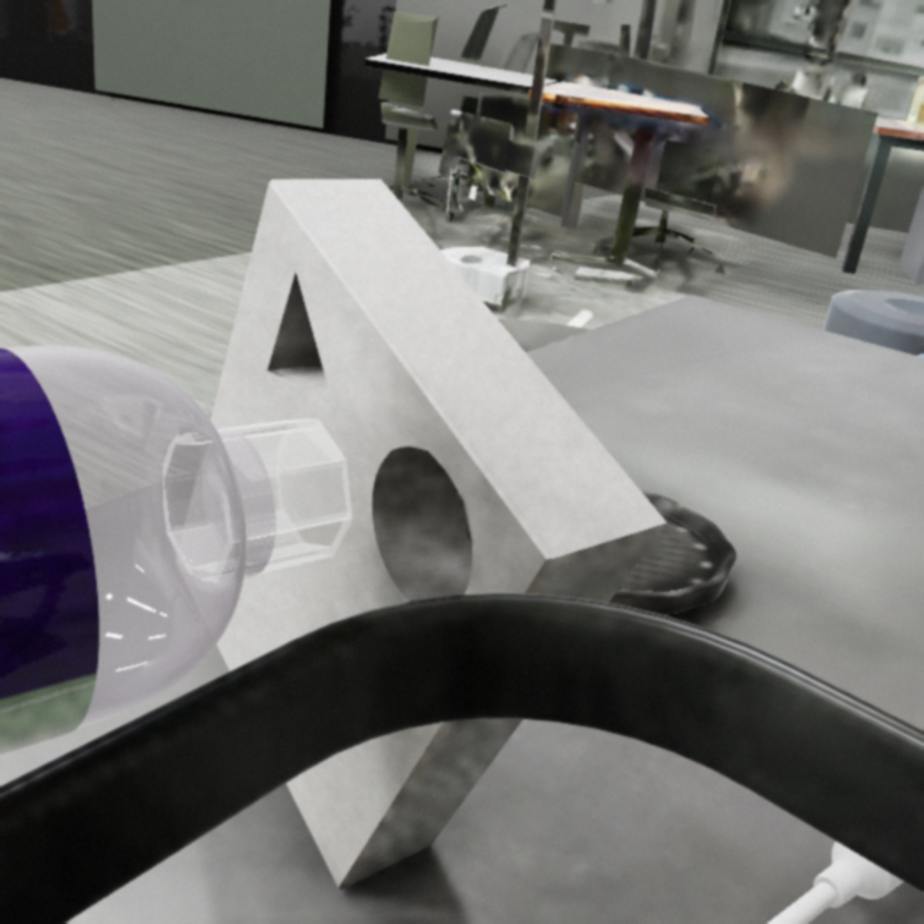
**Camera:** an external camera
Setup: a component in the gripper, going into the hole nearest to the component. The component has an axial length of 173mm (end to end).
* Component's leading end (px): (311, 487)
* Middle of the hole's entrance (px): (419, 529)
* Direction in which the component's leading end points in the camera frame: [0.75, -0.14, 0.64]
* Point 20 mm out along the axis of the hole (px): (303, 559)
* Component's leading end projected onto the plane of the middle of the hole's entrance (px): (386, 471)
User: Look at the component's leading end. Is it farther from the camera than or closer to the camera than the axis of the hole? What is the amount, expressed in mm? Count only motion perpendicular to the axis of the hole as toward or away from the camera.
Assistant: Farther, 5.3 mm
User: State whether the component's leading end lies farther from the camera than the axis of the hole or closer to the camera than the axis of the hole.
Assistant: Farther
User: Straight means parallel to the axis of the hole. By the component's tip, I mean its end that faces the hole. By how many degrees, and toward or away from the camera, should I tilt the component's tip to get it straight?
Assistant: 4 degrees, toward the camera.
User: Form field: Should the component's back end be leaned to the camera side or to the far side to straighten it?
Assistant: The back end should be leaned 4° to the far side.
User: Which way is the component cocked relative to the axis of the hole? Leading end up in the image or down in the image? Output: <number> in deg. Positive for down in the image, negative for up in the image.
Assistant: 1
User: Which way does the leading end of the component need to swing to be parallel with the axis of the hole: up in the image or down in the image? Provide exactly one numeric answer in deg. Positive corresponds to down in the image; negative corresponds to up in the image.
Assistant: -1
